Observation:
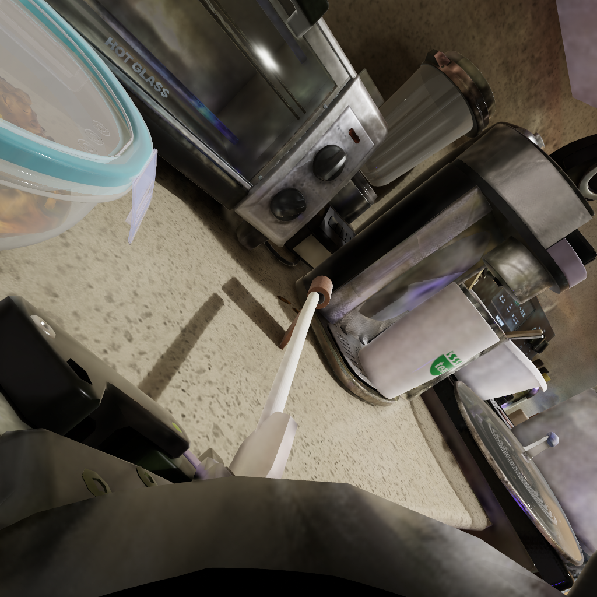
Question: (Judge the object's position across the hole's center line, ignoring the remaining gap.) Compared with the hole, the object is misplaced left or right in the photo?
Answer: Left
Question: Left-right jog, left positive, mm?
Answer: -4 mm
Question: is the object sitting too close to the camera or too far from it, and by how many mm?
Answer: too close to the camera, 5 mm
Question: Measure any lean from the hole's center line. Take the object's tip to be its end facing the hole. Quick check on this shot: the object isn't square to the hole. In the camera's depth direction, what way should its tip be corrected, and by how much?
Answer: Away from the camera, 3°
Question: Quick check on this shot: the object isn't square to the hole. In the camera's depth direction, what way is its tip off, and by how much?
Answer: Toward the camera, 3°
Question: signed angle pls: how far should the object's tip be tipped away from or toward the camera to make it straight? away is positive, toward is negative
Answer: +3°
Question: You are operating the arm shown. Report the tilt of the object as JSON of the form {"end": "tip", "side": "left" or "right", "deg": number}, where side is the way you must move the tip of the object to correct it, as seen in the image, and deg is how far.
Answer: {"end": "tip", "side": "left", "deg": 3}
